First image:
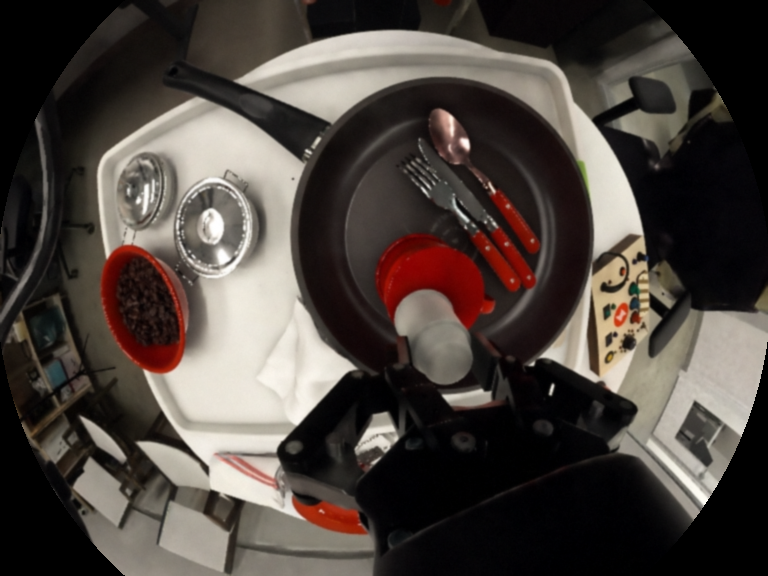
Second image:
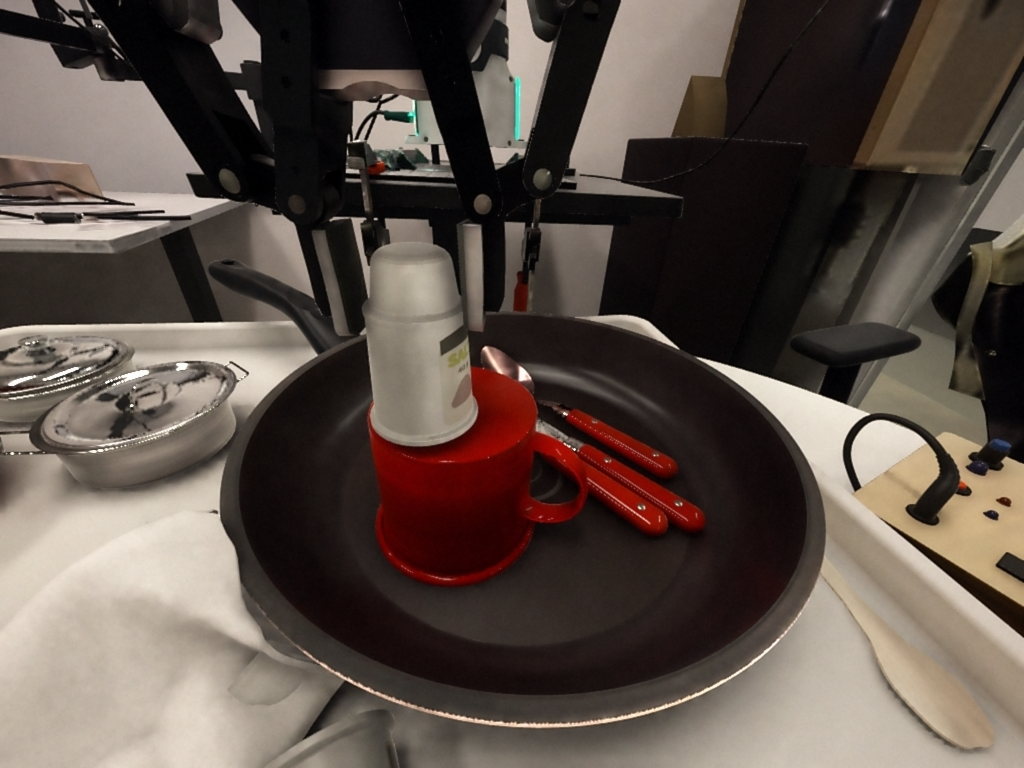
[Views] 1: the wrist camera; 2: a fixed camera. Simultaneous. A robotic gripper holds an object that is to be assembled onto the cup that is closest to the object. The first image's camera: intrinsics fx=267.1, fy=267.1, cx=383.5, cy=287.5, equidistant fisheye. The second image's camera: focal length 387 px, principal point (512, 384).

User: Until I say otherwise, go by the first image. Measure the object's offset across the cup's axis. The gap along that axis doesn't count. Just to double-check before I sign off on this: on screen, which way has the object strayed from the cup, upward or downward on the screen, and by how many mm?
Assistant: Downward, 14 mm
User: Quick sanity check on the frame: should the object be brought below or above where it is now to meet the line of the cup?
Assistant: Above
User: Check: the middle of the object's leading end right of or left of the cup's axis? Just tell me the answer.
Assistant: Left
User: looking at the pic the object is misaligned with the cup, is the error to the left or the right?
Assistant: to the left
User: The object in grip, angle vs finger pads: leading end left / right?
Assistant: Left
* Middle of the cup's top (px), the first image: (437, 298)
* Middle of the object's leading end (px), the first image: (424, 318)
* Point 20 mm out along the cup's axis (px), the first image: (444, 306)
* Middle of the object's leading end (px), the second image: (425, 412)
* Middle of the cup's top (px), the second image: (454, 405)
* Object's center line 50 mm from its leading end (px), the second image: (416, 306)
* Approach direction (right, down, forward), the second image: [-0.05, 0.85, 0.52]
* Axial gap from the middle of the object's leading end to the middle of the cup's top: 5 mm
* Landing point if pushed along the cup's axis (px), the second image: (426, 422)
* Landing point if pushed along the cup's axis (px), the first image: (422, 315)
